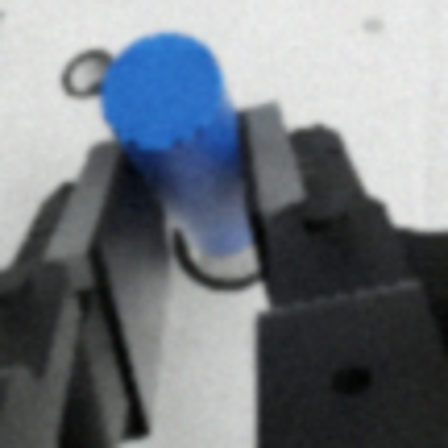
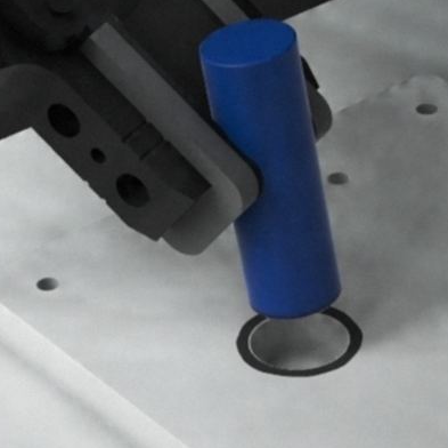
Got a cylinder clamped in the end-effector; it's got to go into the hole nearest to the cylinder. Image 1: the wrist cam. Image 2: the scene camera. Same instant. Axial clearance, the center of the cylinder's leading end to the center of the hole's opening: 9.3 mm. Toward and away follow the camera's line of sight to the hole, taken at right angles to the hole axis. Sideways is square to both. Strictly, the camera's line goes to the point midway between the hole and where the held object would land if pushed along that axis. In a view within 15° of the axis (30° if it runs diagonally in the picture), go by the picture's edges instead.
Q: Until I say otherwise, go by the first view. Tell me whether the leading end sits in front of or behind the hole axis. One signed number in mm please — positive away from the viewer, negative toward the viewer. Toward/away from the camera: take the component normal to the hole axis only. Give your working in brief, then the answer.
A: The first view: leading end at [222, 209], hole at [232, 230]
The second view: leading end at [295, 295], hole at [299, 340]
Let g be the gap along the axis, d the offset away from the first view's camera, and s the offset to the right in the first view
s ≈ 0.1 mm
In the first view it looks 3.8 mm out along the axis: 0.44 g + 0.9 d = 3.8
In the second view it looks 7.5 mm out along the axis: 0.82 g - 0.17 d - 0.55 s = 7.5
Solving: g = 9.2 mm, d = -0.3 mm
Final answer: -0.3
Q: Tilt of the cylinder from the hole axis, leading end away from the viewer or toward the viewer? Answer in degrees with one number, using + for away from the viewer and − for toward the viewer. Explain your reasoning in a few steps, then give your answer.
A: Leading end at [222, 209]
30 mm back along its center line: [189, 143]
If it were straight, that would be at [178, 121]
The difference has a component of 23.3 px toward the viewer
At about 5.88 px/mm, that's 23.3 / 5.88 = 4.0 mm
Its rear end leans asin(4.0 / 30) = 8° that way, so its leading end points away from the viewer
Final answer: 8
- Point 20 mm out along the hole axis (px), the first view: [207, 180]
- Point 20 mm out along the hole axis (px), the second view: [295, 242]
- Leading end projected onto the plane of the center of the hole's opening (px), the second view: [297, 340]
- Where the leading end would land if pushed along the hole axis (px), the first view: [233, 231]
